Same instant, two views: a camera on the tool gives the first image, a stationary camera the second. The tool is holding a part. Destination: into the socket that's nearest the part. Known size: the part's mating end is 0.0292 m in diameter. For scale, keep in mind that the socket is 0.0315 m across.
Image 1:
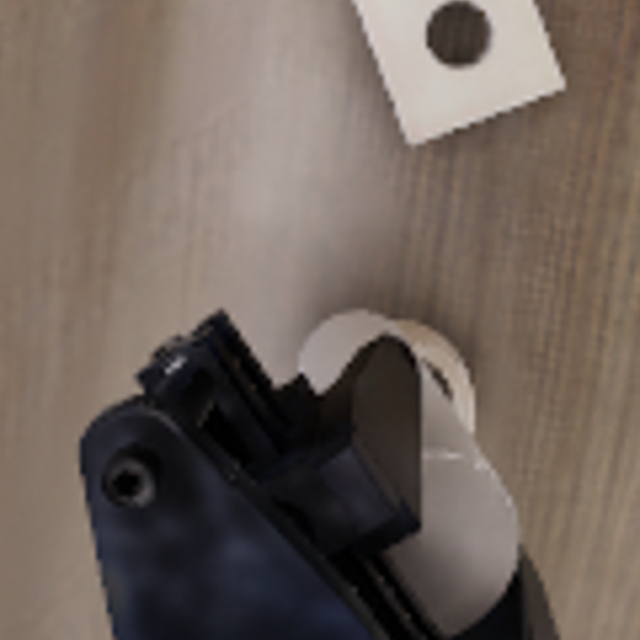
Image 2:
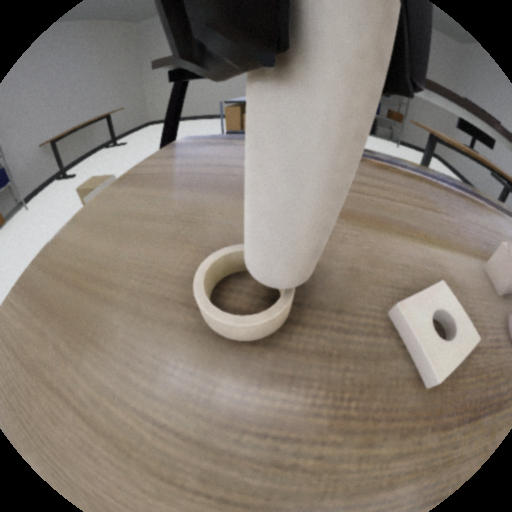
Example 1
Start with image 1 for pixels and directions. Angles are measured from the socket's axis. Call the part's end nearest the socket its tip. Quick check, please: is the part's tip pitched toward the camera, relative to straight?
No

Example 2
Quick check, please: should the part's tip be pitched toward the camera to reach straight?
Yes

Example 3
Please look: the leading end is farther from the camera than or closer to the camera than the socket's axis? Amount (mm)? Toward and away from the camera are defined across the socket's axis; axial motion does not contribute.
closer, 14 mm

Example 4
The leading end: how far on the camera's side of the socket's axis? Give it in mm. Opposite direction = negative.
14

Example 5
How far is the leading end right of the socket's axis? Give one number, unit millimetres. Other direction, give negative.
-9

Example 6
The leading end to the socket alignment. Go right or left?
right

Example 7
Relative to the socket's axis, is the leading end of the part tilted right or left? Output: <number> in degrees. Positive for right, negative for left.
-7

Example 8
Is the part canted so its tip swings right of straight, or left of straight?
Left
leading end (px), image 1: (356, 368)
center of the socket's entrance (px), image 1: (395, 415)
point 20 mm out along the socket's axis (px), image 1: (398, 451)
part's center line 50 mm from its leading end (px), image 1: (386, 445)
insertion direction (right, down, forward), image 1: [-0.04, -0.07, 1.00]
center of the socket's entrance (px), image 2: (243, 278)
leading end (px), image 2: (280, 257)
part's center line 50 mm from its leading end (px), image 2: (304, 139)
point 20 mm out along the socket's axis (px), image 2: (241, 240)
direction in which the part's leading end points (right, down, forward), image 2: [-0.04, 0.59, 0.80]
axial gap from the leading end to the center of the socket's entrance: 3 mm
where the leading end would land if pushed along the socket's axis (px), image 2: (279, 262)
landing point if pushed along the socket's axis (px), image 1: (356, 364)

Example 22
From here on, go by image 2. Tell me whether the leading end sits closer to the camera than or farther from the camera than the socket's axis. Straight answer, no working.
farther

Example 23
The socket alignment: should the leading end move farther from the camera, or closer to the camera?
closer

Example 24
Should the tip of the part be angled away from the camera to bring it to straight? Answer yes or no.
no

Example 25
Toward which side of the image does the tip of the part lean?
Left
